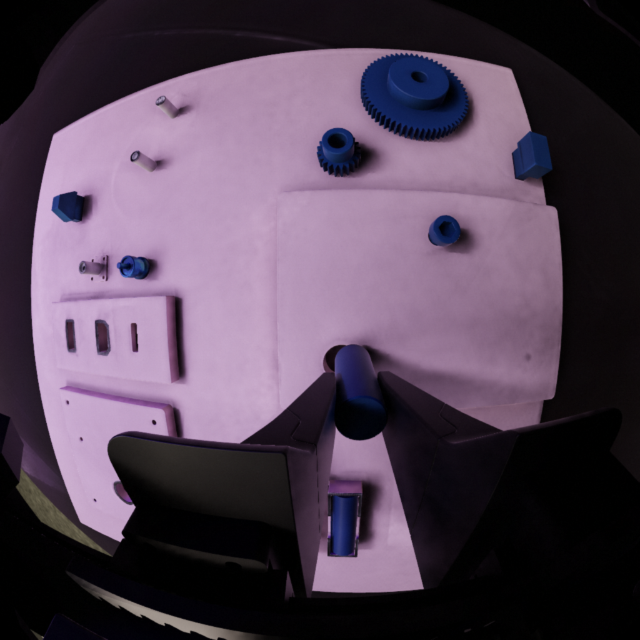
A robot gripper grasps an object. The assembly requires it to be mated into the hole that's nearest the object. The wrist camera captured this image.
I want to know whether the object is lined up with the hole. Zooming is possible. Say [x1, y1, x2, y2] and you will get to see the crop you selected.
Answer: [270, 300, 410, 440]
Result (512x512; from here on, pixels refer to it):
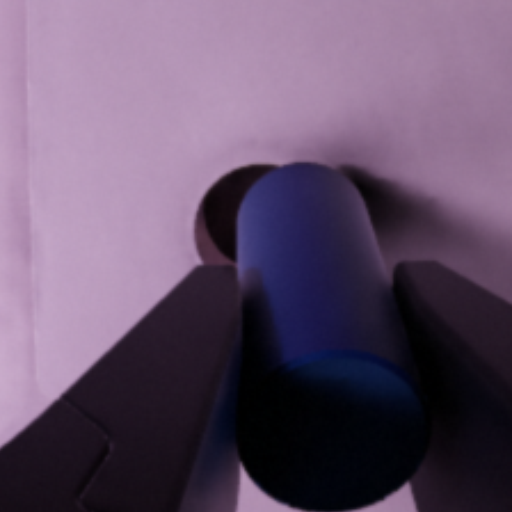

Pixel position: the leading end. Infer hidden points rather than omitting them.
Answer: (302, 222)

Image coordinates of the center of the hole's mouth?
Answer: (263, 231)

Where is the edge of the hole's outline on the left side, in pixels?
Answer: (194, 230)

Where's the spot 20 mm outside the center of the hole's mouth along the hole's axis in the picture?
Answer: (258, 270)

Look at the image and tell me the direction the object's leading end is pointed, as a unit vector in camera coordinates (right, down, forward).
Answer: [0.05, -0.22, 0.97]

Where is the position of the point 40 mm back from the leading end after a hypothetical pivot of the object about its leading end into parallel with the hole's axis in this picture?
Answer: (306, 316)

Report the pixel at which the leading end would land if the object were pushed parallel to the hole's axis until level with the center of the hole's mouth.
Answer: (301, 215)

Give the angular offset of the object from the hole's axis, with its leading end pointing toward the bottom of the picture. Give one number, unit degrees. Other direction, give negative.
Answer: -9

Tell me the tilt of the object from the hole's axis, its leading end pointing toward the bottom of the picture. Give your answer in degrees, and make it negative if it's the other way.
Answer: -9

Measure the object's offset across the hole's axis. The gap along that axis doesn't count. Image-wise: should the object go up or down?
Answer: Down

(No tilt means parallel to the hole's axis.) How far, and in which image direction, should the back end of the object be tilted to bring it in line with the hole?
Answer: 3° to the left

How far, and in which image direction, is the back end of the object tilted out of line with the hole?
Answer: 3° to the right

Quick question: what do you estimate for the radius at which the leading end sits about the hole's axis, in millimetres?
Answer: 5.3 mm
